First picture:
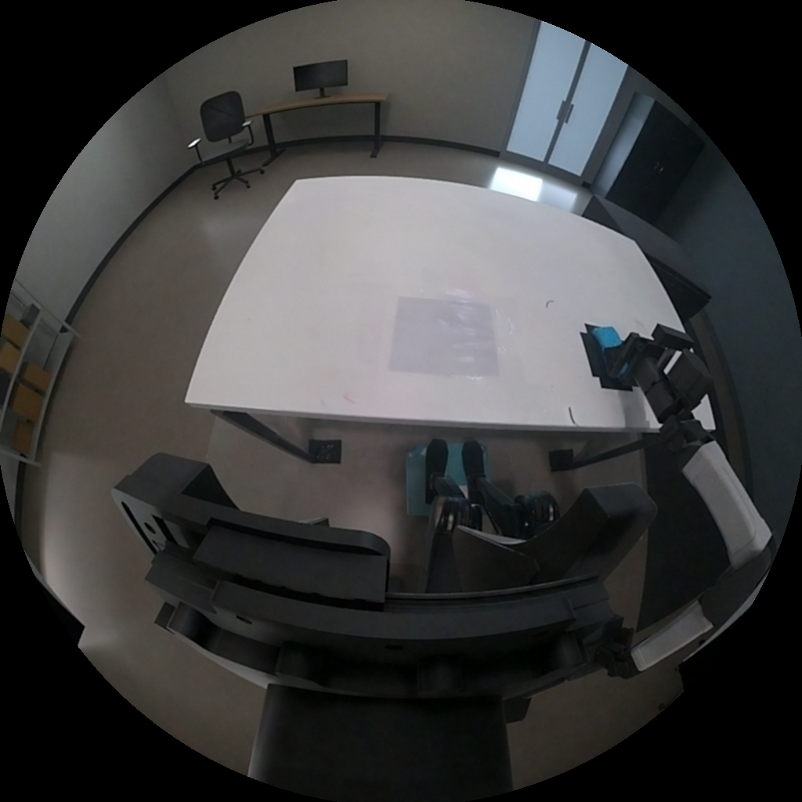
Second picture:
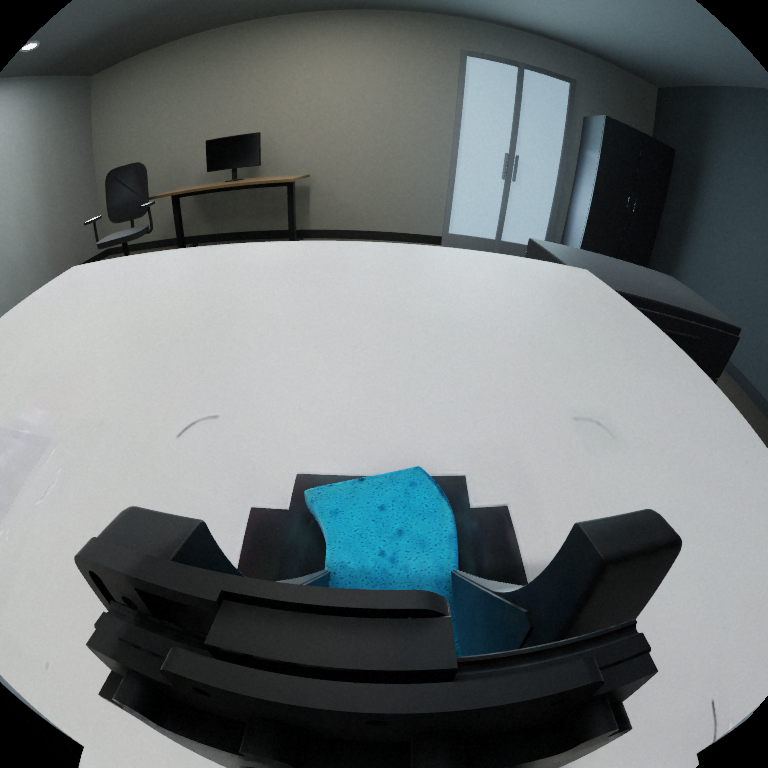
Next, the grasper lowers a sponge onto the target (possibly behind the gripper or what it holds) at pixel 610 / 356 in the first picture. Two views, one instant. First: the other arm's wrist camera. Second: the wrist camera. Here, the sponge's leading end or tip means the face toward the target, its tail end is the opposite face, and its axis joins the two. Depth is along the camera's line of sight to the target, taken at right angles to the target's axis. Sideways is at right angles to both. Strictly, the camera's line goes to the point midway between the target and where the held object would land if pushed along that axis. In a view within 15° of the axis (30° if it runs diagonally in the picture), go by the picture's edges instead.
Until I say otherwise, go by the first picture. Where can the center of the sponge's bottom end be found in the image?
(610,353)
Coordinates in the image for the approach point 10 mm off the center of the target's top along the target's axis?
(613,354)
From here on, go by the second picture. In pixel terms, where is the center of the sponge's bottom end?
(388,582)
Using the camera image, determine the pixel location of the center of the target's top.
(384,599)
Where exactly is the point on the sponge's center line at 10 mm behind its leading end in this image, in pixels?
(390,576)
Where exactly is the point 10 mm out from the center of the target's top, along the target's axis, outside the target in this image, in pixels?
(386,593)
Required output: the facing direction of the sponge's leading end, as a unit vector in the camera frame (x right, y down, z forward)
[-0.07, 0.79, 0.61]
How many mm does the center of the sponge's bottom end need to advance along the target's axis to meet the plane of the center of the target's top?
2 mm
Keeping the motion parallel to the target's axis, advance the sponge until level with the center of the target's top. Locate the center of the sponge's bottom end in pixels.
(388,583)
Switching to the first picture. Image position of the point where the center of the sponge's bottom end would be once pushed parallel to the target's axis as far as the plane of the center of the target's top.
(610,353)
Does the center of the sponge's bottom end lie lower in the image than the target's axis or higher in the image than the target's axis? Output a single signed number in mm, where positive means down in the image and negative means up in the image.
-6
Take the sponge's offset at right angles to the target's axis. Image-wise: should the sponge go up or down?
Down
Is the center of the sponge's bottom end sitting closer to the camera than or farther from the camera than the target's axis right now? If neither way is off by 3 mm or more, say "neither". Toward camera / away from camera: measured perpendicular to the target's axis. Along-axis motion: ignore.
Farther
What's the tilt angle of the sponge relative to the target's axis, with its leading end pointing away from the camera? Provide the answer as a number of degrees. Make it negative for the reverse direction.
0
